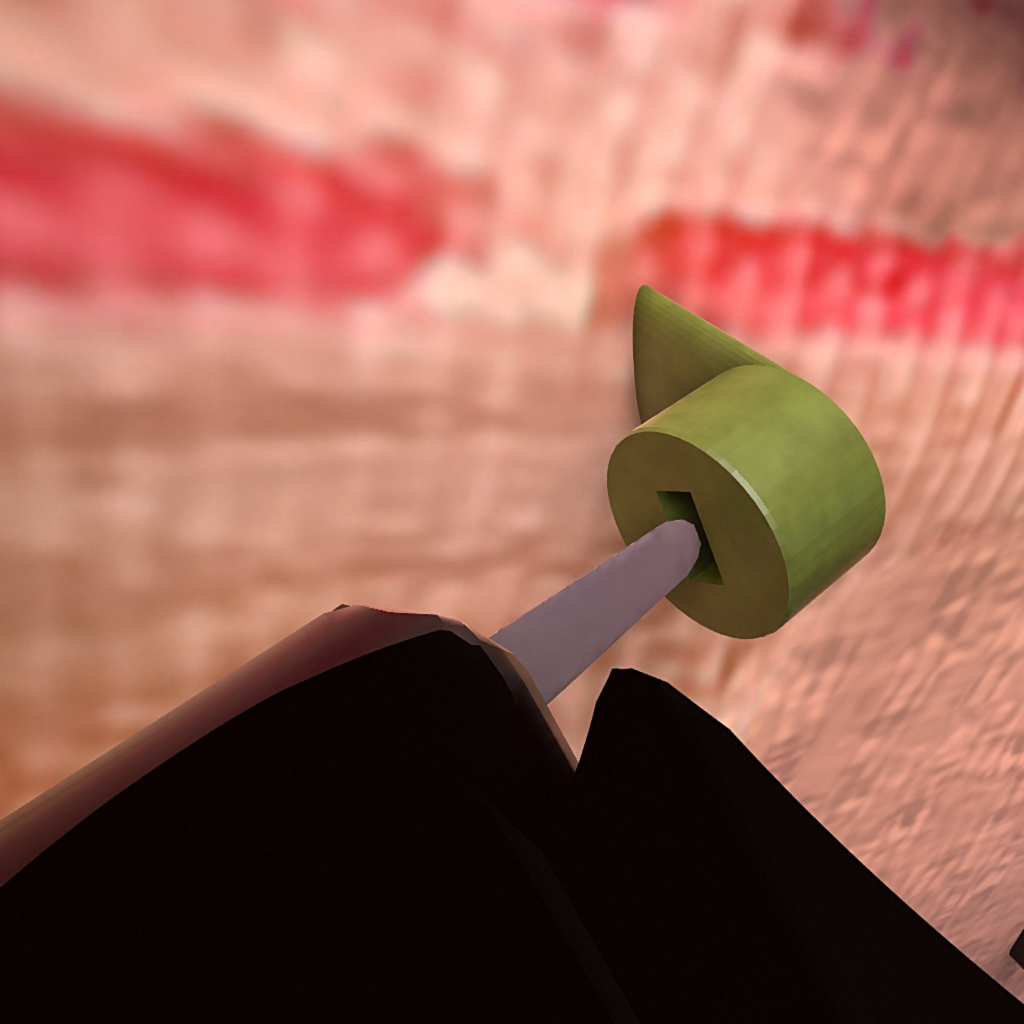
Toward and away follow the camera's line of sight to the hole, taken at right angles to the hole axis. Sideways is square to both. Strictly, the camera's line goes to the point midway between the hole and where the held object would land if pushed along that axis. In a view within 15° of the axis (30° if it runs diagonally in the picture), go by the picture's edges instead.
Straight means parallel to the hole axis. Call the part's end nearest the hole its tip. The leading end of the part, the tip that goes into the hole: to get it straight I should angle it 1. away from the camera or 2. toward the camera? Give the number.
1
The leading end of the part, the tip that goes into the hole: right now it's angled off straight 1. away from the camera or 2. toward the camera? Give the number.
2
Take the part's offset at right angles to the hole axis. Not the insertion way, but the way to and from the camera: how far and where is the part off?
5 mm too close to the camera
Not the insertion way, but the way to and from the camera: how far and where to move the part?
5 mm farther from the camera
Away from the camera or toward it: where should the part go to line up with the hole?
Away from it
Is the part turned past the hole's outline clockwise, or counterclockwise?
counterclockwise
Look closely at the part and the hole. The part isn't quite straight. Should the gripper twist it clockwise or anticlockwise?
clockwise
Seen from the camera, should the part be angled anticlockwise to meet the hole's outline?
No
